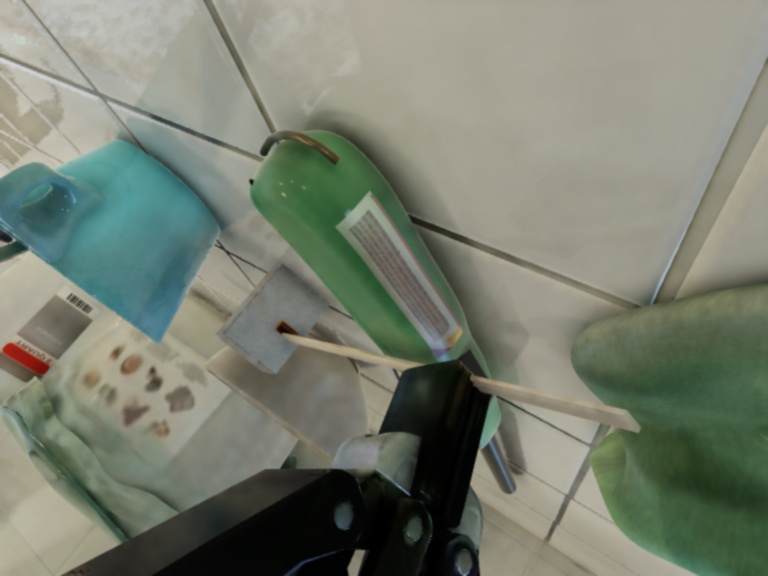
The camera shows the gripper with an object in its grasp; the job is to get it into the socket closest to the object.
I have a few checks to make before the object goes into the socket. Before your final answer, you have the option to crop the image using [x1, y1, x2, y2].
[240, 280, 340, 380]
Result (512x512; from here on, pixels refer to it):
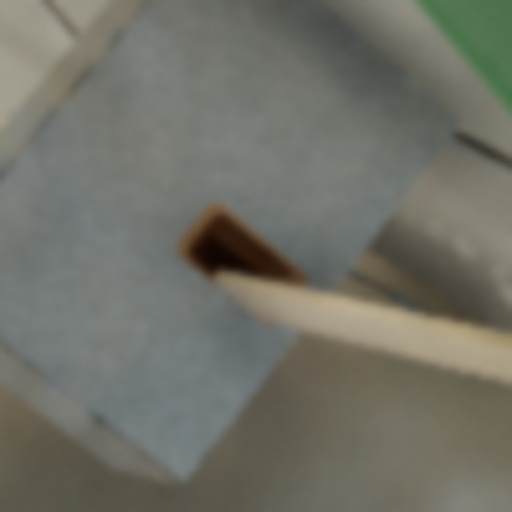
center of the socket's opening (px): (242, 264)
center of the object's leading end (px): (239, 294)
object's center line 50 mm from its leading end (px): (472, 350)
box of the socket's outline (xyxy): [184, 209, 299, 319]
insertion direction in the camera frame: [-0.41, 0.10, 0.91]
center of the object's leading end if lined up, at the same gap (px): (243, 264)
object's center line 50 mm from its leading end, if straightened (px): (391, 287)
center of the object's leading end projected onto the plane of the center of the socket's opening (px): (238, 294)

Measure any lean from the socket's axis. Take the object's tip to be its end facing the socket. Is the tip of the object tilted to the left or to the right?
The tip is tilted to the left.

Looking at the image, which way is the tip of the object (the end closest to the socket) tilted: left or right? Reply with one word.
left

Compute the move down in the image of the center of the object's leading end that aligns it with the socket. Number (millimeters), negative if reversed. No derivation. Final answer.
-3

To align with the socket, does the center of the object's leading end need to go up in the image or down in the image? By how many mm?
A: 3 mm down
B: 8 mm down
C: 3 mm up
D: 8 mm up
C

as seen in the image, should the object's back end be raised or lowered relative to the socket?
it should be raised.

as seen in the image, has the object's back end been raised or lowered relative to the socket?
it's been lowered.
